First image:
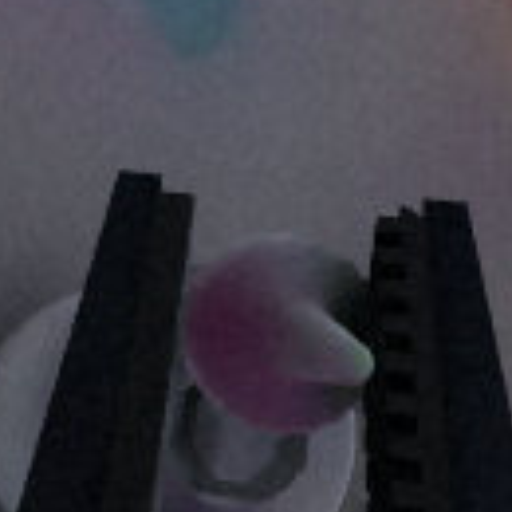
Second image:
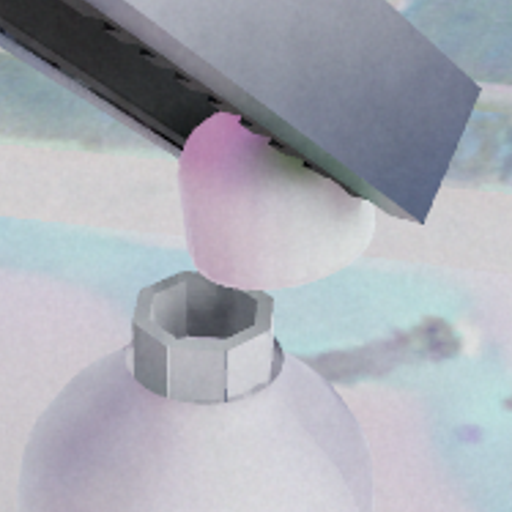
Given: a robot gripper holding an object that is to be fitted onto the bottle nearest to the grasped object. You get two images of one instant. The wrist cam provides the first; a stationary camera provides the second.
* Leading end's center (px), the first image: (268, 326)
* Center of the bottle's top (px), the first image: (244, 429)
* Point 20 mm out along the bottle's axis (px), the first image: (299, 429)
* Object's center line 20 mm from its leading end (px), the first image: (306, 343)
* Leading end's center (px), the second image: (281, 244)
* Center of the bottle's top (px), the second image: (203, 309)
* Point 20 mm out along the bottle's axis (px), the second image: (204, 103)
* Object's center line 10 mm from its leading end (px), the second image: (268, 149)
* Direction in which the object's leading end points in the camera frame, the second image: [0.17, 0.83, 0.53]
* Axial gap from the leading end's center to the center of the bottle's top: 3.1 mm
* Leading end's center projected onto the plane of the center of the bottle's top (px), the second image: (280, 273)
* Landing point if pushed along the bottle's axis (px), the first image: (260, 329)

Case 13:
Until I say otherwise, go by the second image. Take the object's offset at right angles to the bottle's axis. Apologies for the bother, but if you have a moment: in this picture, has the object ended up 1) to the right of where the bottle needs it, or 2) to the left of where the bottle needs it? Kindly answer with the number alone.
1

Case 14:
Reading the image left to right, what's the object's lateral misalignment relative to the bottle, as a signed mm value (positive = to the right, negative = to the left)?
+6.8 mm

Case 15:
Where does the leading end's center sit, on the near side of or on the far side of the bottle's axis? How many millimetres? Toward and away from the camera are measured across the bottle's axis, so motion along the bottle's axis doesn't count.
6.0 mm to the far side

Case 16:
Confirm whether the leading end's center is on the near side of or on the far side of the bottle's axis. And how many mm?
6.0 mm to the far side

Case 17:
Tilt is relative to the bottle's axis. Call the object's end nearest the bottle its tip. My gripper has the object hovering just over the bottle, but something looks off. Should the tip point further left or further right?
Further left.

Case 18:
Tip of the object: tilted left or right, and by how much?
Right by 8°

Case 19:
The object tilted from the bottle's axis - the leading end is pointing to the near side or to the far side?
Far side

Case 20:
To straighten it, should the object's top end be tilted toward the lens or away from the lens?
Away from the lens, 3 degrees.
